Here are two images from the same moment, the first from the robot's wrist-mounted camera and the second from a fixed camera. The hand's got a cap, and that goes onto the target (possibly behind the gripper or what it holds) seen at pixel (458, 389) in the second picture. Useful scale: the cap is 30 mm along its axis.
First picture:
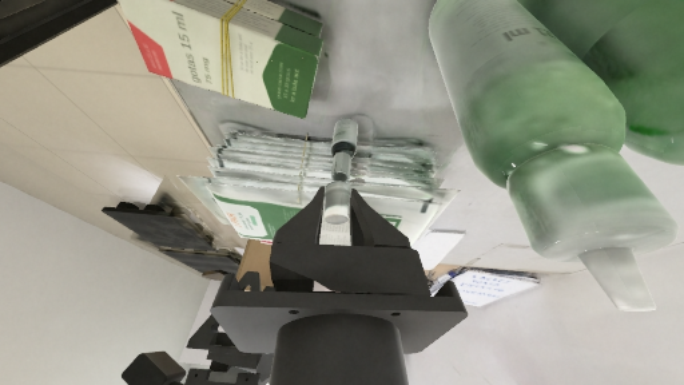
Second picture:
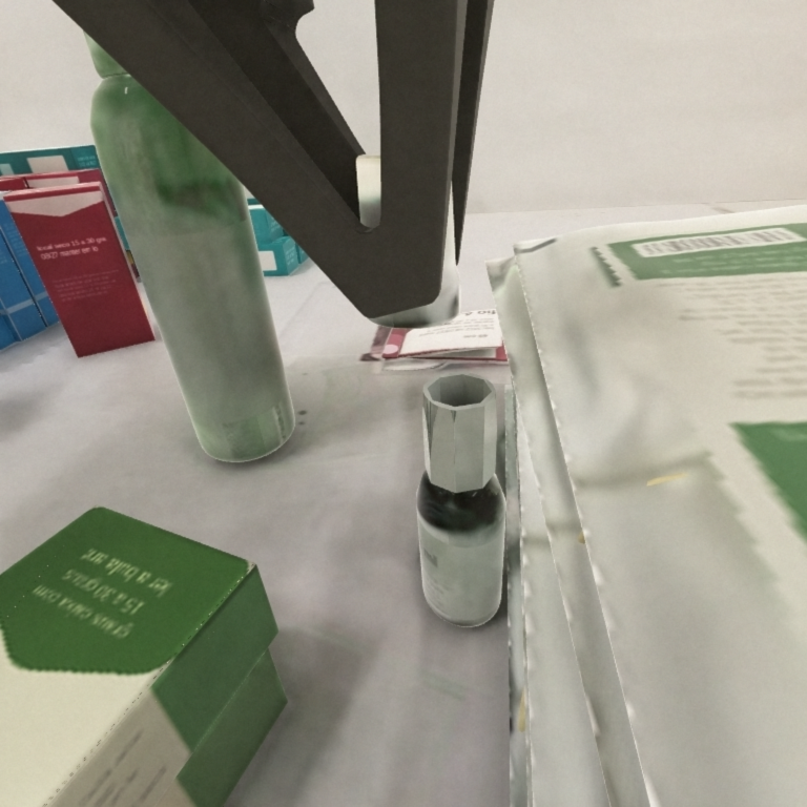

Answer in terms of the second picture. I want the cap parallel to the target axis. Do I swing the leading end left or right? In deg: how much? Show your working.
Leading end at (411, 312)
10 mm back along its center line: (409, 263)
If it were straight, that would be at (408, 264)
The difference has a component of 0.4 px right
At about 5.02 px/mm, that's 0.4 / 5.02 = 0.1 mm
Its back end leans asin(0.1 / 10) = 1° that way, so its leading end points left
Final answer: Right, 1 degree

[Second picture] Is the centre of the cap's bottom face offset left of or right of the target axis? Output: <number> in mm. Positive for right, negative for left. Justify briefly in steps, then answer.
Leading end at (411, 312), target at (458, 389)
Gap along the axis ≈ 18.6 mm
Pushed straight on, it lands at (416, 388)
Its miss has a component of 42.1 px left
Scale that way ≈ 4.4 px/mm
Offset = 42.1 / 4.4 = 9.6 mm
Final answer: -9.6

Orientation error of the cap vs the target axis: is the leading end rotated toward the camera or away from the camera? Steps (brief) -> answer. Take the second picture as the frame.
If it were straight, the cap would be seen about 70° from end-on
It's seen about 71° from end-on
Its back end leans 71 - 70 = 1° away from the camera, so its leading end points toward the camera
Final answer: Toward

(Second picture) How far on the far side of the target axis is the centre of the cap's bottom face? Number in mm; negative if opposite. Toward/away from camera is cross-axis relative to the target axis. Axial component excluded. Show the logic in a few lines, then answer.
The second picture: leading end at (411, 312), target at (458, 389)
The first picture: leading end at (338, 187), target at (340, 177)
Let g be the gap along the axis, d the offset away from the second picture's camera, and s the offset to the right in the second picture
s ≈ -9.6 mm
In the second picture it looks 16.3 mm out along the axis: 0.87 g + 0.5 d + 0.03 s = 16.3
In the first picture it looks -0.5 mm across the axis (right is positive): 0.99 d + 0.15 s = -0.5
Solving: g = 18.5 mm, d = 0.9 mm
Final answer: 0.9
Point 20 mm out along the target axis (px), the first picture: (338, 195)
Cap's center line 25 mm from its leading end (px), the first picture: (336, 214)
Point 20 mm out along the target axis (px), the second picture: (457, 304)
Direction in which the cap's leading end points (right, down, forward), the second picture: [0.06, 0.87, 0.49]
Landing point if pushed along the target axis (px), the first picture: (340, 170)
